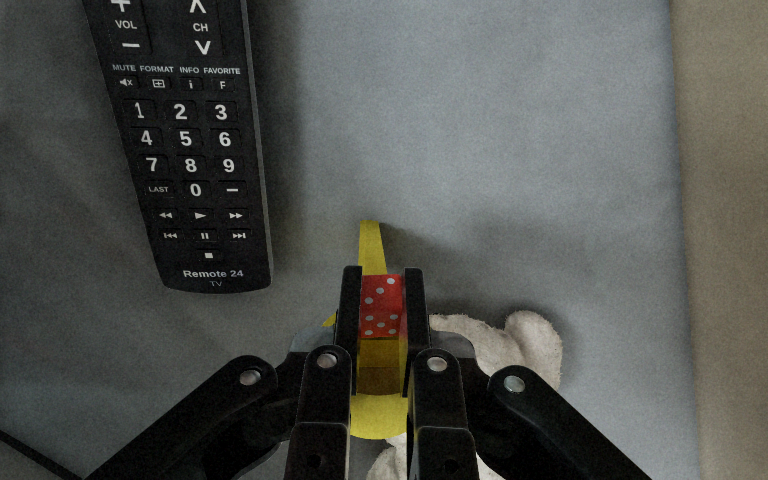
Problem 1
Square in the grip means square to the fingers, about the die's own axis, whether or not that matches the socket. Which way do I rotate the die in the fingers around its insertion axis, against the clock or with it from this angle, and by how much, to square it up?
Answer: With the clock, 6°

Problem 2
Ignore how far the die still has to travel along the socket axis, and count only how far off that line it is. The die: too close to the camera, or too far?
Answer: Too far

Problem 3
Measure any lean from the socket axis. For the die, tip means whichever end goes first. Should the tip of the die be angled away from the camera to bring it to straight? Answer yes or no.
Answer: no
